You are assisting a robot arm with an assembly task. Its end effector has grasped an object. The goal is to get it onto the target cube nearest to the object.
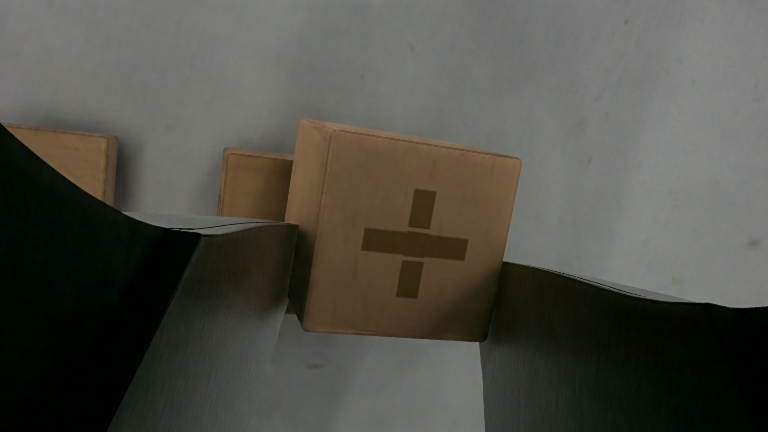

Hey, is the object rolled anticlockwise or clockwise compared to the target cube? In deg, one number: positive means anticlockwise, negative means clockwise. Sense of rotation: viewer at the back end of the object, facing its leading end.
-1

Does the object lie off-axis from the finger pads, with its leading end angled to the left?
Yes

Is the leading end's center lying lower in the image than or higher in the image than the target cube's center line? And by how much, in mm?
6 mm higher

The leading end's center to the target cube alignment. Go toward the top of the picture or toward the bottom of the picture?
Down

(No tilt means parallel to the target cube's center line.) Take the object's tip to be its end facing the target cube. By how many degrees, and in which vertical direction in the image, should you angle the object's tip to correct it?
3° down

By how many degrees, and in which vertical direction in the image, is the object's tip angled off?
3° up

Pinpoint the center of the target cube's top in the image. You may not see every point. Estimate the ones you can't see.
(299, 240)

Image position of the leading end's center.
(364, 207)

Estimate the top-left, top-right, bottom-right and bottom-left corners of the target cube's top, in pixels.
(226, 151), (385, 170), (365, 320), (209, 312)

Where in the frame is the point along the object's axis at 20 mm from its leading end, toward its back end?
(396, 229)

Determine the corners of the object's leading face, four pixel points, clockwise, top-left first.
(298, 117), (450, 141), (424, 288), (275, 275)

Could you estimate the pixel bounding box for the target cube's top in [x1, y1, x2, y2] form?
[209, 151, 385, 320]

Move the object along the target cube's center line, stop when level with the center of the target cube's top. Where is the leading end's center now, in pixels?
(361, 205)

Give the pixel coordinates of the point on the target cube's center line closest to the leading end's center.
(301, 242)

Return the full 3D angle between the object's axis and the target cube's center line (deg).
3
